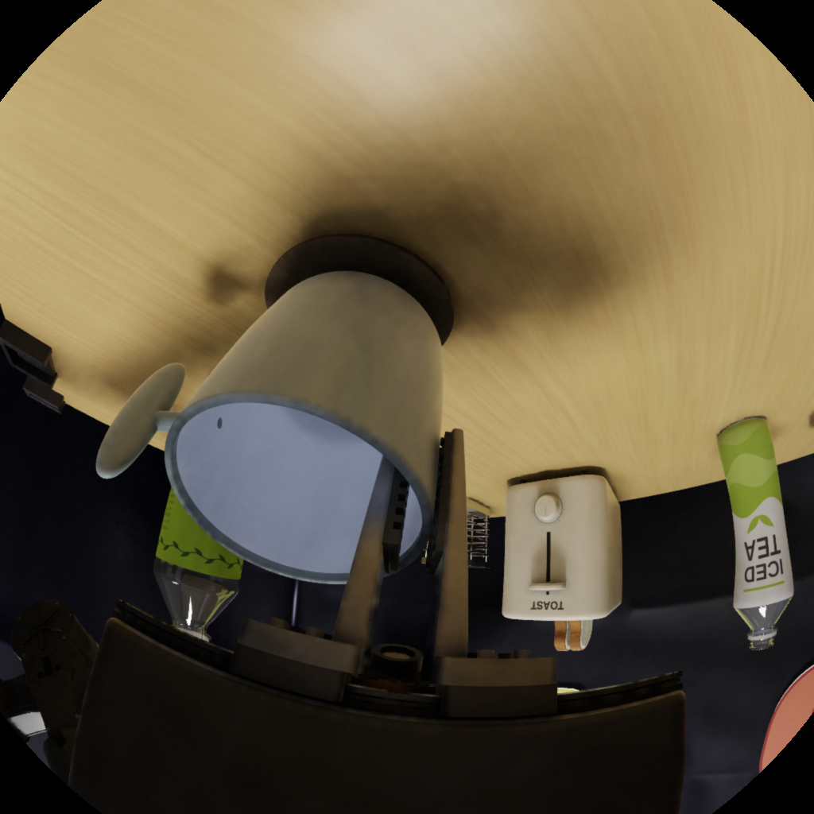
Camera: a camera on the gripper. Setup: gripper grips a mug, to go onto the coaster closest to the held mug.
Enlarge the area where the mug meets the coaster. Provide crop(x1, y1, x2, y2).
crop(110, 180, 560, 630)
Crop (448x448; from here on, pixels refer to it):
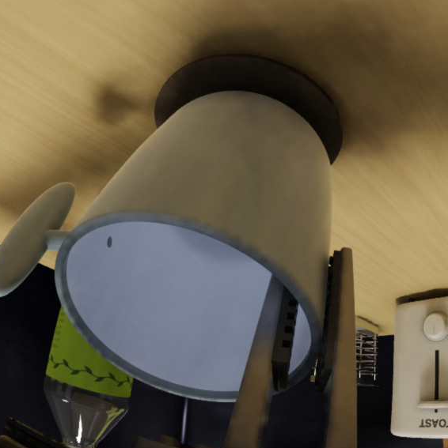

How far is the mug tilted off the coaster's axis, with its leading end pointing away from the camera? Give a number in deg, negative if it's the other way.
28

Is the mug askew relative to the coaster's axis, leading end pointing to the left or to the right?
Right

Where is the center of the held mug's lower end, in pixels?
(238, 181)

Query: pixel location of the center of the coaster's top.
(245, 136)

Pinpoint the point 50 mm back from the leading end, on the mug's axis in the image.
(212, 243)

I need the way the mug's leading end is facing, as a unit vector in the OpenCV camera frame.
[0.05, -0.55, 0.83]

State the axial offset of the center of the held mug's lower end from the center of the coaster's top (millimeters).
28.6 mm

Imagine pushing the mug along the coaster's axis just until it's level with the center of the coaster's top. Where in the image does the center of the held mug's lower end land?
(248, 137)

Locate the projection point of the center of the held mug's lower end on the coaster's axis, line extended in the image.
(234, 179)
